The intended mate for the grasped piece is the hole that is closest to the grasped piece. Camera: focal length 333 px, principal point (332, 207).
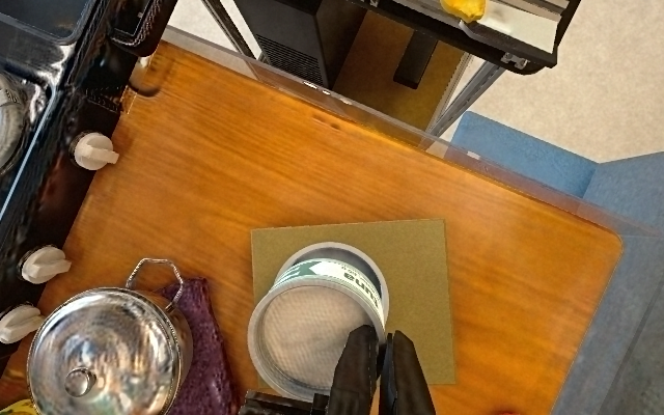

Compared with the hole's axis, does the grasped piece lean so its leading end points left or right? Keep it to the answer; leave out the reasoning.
Right
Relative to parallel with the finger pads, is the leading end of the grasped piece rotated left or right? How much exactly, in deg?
Right, 1.0°
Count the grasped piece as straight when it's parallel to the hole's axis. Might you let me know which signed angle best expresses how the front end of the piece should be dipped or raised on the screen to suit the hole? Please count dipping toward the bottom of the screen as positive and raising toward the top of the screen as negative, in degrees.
+12.7°
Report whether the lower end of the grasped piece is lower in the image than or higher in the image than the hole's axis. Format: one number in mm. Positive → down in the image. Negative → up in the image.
0
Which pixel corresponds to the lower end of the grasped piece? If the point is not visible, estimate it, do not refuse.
(324, 312)
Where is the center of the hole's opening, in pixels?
(329, 301)
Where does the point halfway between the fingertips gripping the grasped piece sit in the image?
(378, 345)
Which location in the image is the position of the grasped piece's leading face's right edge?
(383, 315)
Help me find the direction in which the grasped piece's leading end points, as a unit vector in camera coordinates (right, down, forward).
[0.13, -0.18, 0.97]
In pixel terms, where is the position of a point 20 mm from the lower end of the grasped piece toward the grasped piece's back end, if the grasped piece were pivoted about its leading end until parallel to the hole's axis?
(321, 323)
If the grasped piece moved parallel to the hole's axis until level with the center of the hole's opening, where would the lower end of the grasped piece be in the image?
(328, 301)
